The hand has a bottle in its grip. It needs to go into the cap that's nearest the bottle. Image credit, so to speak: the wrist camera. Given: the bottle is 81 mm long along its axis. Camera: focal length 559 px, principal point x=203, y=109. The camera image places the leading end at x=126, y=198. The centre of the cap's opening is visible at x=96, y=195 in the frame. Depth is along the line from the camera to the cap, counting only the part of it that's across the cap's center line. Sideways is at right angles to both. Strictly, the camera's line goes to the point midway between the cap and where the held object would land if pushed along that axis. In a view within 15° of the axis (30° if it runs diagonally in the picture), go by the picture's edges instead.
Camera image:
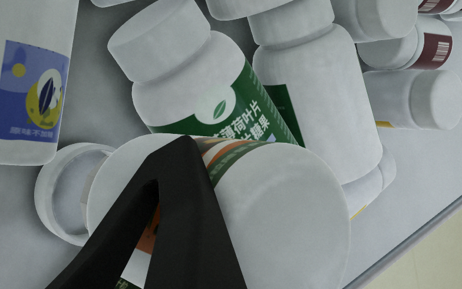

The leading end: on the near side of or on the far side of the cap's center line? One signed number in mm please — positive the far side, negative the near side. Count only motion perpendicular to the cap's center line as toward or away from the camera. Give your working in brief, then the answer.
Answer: Leading end at x=126, y=198, cap at x=96, y=195
Gap along the axis ≈ 26.8 mm
Pushed straight in, it lands at x=92, y=187
Its miss has a component of 6.6 px to the near side
Scale that way ≈ 2.32 px/mm
Offset = 6.6 / 2.32 = 2.8 mm
Final answer: -2.8
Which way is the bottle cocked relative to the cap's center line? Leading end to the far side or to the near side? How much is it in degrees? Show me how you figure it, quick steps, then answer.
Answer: If it were straight, the bottle would be seen about 30° from end-on
It's seen about 29° from end-on
Its rear end leans 30 - 29 = 1° to the near side, so its leading end points to the far side
Final answer: far side, 1 degree
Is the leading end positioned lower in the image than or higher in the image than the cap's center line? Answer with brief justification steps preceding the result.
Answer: Leading end at x=126, y=198, cap at x=96, y=195
Gap along the axis ≈ 26.8 mm
Pushed straight in, it lands at x=92, y=187
Its miss has a component of 6.5 px toward the top of the picture
Scale that way ≈ 2.64 px/mm
Offset = 6.5 / 2.64 = 2.5 mm
Final answer: higher
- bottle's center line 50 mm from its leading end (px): x=212, y=223
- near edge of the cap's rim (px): x=55, y=182
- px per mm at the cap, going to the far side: 2.3
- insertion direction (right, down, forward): [-0.59, -0.03, 0.80]
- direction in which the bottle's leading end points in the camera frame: [-0.58, -0.01, 0.81]
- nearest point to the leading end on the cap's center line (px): x=130, y=207
